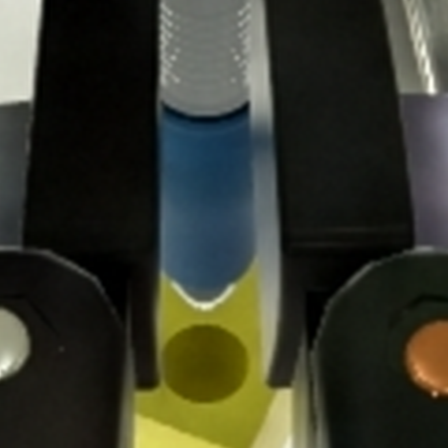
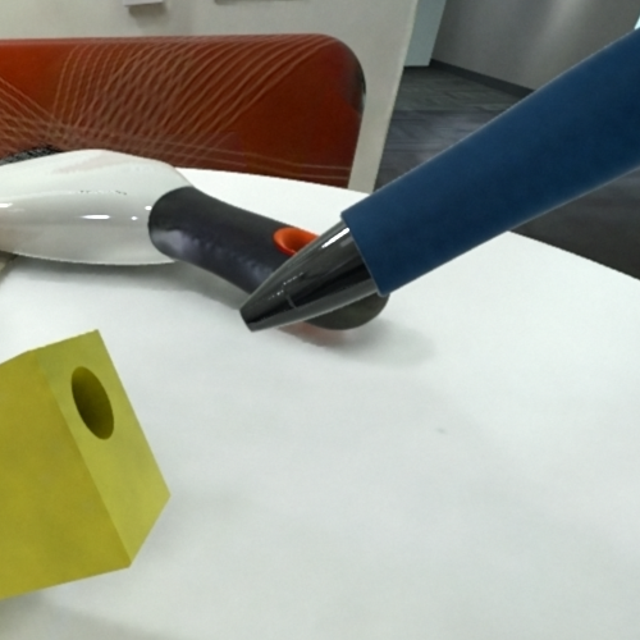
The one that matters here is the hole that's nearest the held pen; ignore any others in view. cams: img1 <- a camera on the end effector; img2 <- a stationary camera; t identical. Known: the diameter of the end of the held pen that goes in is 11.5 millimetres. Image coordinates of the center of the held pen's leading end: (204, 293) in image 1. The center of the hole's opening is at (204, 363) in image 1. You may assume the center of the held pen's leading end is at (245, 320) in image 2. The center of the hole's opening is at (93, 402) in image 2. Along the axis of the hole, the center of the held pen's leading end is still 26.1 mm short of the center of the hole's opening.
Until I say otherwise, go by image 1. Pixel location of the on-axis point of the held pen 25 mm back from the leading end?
(205, 208)
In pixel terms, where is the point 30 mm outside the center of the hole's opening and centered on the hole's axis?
(207, 257)
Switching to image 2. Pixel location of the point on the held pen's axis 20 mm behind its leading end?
(398, 234)
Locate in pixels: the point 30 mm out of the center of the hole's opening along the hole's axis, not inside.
(281, 327)
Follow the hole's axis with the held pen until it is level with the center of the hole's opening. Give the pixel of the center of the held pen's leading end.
(84, 388)
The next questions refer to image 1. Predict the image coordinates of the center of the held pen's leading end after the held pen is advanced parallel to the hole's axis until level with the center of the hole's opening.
(202, 381)
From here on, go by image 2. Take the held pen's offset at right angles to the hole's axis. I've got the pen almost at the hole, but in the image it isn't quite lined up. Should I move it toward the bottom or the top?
bottom
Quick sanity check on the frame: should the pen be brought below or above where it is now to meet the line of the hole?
Below
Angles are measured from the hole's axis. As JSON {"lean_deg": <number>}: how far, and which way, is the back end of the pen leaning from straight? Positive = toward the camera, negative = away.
{"lean_deg": 3.2}
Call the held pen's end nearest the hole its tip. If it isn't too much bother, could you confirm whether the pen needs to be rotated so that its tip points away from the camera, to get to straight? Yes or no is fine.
No
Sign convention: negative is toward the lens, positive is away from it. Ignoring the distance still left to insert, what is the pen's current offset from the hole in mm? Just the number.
-1.0
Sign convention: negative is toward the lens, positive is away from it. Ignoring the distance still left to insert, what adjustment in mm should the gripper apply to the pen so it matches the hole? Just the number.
1.0
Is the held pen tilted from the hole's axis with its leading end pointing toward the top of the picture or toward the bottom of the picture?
Down
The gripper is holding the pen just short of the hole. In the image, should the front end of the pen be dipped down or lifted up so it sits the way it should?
up
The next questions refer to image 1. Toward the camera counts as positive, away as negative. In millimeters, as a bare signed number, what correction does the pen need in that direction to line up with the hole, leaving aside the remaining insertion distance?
-2.8
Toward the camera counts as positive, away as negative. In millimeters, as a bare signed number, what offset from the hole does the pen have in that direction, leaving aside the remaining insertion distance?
2.8
